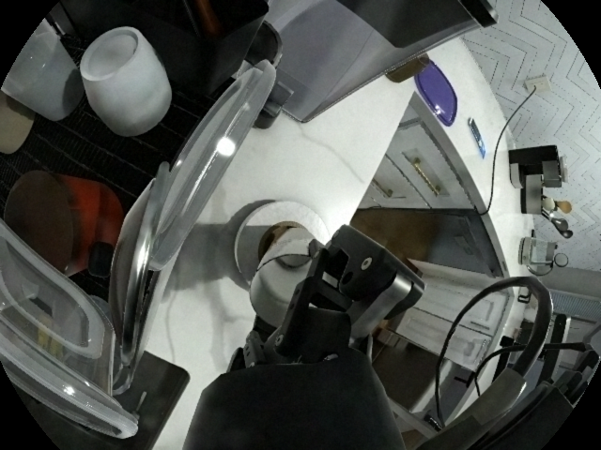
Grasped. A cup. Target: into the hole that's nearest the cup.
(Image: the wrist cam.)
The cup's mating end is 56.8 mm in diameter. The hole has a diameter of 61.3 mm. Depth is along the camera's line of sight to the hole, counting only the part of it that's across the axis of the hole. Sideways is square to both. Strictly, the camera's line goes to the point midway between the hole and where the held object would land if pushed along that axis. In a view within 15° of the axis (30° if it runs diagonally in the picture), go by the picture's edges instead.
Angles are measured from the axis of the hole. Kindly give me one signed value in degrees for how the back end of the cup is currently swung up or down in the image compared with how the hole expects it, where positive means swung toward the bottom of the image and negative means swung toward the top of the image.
+20°

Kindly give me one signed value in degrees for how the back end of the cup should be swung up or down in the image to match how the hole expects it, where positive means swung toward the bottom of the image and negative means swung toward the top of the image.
-20°

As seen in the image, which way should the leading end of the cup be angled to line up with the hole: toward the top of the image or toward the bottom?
bottom

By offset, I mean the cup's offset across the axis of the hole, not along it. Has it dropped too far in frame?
No

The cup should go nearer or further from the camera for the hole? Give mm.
Nearer, 2.1 mm.

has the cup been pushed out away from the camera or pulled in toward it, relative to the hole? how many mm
pushed out away from the camera, 2.1 mm

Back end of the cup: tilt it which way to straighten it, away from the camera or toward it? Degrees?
Away from the camera, 15°

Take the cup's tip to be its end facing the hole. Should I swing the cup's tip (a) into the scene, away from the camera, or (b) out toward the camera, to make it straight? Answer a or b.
b
